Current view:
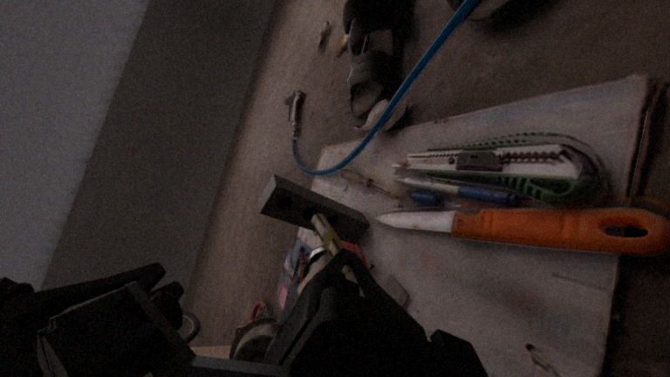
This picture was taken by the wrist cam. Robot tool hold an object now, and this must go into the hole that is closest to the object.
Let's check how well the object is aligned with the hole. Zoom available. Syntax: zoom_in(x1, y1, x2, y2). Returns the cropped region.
zoom_in(250, 180, 350, 280)
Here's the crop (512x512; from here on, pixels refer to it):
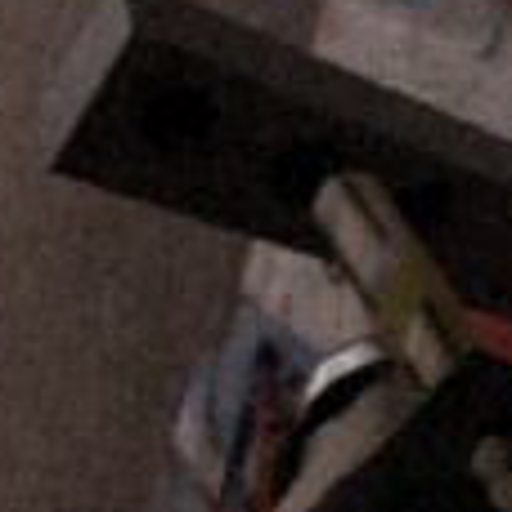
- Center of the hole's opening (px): [307, 169]
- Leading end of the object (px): [336, 184]
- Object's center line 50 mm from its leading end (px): [455, 373]
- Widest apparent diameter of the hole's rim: 79 px
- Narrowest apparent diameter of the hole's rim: 61 px
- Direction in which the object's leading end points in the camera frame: [-0.45, -0.53, 0.72]
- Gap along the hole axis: 14.1 mm
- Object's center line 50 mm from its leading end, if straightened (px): [413, 368]

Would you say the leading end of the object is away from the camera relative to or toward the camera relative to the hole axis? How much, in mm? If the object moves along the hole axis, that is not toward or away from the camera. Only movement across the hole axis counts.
Toward, 4.8 mm

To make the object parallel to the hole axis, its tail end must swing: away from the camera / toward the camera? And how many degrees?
Toward, 7 deg

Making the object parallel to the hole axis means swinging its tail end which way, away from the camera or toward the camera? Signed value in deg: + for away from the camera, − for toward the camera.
-7

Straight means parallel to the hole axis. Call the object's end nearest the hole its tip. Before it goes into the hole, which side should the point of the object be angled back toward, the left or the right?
It should be angled back toward the right.

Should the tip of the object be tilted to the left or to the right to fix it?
The tip should be tilted to the right.
